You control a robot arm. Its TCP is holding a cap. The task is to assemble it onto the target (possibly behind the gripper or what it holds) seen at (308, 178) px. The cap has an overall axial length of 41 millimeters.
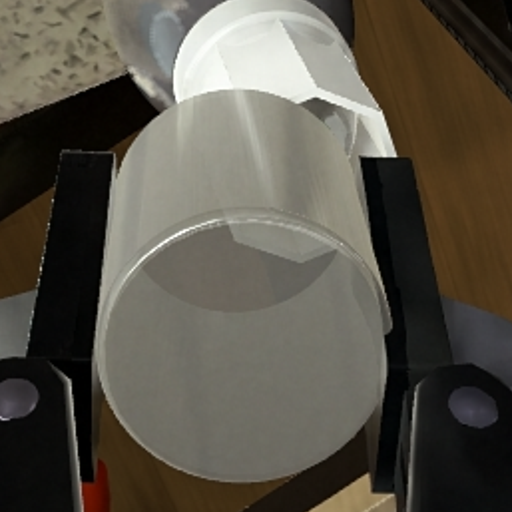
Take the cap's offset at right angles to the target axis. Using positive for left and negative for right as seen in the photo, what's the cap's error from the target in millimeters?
+11.6 mm
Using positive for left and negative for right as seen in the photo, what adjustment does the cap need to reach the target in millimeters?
-11.6 mm
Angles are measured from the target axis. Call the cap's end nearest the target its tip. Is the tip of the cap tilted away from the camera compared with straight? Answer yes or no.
yes
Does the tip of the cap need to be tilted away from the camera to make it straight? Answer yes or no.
no
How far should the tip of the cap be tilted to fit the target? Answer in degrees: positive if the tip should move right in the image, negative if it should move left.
-5°
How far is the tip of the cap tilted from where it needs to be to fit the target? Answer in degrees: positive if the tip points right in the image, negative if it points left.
+5°
